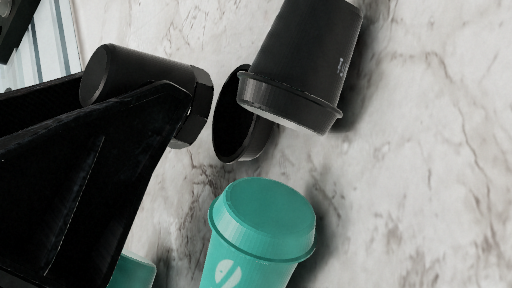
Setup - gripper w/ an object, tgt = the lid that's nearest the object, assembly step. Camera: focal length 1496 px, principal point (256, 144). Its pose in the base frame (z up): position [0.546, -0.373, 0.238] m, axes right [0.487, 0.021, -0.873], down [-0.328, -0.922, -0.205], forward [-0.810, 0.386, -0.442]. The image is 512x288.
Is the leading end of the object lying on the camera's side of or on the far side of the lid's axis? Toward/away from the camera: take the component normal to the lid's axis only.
Far side
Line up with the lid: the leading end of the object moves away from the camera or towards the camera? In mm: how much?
Towards, 18.3 mm
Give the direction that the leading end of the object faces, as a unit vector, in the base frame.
[-0.06, -0.08, -0.99]
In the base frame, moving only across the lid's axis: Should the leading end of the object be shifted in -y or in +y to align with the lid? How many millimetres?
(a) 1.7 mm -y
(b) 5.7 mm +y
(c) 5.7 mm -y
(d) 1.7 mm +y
c
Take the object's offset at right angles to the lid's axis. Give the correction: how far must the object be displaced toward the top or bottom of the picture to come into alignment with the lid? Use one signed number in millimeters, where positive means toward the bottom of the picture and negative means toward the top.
-2.7 mm
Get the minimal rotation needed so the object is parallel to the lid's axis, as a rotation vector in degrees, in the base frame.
[5, -4, 0]
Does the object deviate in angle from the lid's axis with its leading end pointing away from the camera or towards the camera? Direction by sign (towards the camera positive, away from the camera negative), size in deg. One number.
-1
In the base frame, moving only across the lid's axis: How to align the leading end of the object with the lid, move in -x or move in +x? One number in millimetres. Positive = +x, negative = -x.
17.6
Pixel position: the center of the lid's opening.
(234, 113)
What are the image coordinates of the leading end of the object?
(192, 110)
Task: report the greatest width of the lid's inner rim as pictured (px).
89 px
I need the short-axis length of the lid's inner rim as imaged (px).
38 px
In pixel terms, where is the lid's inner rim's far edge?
(216, 108)
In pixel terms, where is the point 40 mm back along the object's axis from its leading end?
(95, 75)
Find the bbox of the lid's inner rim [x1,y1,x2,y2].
[213, 69, 256, 156]
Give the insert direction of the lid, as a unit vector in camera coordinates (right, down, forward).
[0.87, 0.21, 0.44]
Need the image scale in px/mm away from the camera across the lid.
1.2
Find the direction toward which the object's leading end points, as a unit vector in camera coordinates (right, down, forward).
[0.84, 0.30, 0.46]
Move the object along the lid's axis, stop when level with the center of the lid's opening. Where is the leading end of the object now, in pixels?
(212, 115)
